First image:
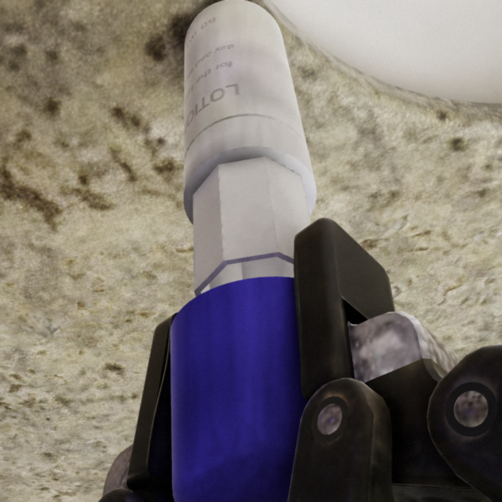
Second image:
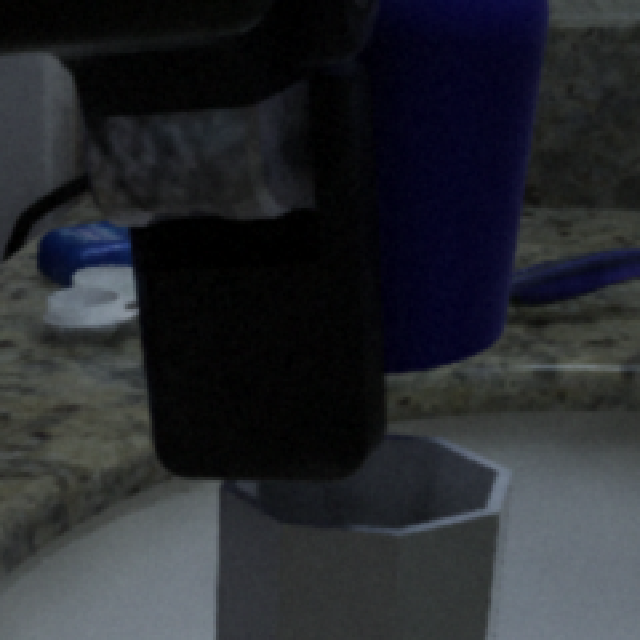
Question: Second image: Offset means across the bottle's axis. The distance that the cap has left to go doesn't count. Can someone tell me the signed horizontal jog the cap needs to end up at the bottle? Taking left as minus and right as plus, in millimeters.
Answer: +5.2 mm
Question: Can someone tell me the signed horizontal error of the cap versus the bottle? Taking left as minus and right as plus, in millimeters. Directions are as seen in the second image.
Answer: -5.2 mm
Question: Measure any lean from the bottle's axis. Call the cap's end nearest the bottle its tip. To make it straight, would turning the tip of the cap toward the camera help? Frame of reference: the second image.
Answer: Yes
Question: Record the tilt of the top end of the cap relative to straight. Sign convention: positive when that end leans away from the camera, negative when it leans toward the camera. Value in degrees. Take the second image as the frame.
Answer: -4°
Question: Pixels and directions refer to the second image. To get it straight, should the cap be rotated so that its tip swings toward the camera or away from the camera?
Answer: Toward the camera
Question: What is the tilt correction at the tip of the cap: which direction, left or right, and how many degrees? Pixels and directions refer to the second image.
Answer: Right, 3°
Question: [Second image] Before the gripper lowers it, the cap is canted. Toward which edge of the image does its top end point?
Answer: Right
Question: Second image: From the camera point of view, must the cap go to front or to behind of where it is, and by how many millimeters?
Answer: To front, 7.4 mm
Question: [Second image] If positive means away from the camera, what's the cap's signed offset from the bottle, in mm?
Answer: +7.4 mm
